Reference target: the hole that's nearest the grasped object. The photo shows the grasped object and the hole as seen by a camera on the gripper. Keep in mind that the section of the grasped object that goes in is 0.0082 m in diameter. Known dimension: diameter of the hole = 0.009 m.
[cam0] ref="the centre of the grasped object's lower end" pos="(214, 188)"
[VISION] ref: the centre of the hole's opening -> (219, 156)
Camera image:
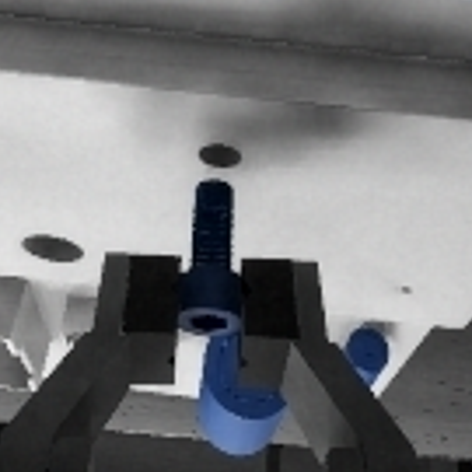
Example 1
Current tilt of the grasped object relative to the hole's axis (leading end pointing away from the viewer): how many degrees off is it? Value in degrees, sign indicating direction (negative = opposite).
5
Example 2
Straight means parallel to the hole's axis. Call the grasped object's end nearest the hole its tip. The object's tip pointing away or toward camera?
away
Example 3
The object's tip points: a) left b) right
a
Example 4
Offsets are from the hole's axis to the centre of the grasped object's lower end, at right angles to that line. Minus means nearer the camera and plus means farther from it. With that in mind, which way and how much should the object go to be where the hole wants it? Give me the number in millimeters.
-7 mm
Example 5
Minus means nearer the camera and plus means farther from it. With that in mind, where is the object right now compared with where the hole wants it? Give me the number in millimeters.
+7 mm
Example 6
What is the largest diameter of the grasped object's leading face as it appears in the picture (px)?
39 px
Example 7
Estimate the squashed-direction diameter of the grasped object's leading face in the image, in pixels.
22 px
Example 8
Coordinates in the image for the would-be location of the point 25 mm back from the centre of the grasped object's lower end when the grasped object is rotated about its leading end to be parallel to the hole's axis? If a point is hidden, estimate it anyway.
(200, 308)
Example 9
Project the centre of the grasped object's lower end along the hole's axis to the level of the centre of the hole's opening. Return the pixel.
(216, 172)
